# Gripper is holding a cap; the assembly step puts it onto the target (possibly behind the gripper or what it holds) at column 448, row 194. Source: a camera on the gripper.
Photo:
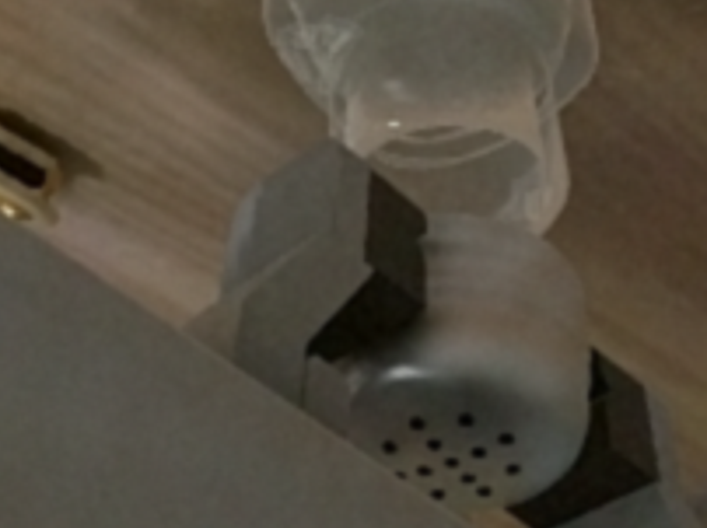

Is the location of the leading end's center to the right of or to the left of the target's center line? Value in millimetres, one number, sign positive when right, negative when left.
-1

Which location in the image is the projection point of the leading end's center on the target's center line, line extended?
[454, 252]

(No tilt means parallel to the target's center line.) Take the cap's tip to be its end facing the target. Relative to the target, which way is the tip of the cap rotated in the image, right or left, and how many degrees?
Right, 4 degrees

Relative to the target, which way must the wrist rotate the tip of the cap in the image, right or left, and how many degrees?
Left, 4 degrees

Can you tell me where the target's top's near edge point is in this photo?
[441, 109]

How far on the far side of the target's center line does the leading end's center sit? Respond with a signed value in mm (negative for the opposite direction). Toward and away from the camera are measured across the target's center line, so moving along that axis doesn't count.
11

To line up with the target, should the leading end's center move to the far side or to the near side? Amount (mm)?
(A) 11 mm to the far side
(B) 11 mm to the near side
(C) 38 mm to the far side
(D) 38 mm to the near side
B

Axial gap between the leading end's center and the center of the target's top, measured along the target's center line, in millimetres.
9 mm

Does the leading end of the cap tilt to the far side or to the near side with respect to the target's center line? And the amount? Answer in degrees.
Far side, 6 degrees

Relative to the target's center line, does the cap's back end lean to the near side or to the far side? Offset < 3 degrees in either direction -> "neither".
Near side

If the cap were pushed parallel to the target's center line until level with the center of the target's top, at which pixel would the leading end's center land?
[448, 250]

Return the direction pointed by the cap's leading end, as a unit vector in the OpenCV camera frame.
[0.07, -0.60, 0.80]

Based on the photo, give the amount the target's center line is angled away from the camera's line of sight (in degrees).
49 degrees

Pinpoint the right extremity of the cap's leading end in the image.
[585, 305]

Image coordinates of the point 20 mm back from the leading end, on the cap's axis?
[451, 443]

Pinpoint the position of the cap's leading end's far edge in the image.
[460, 391]
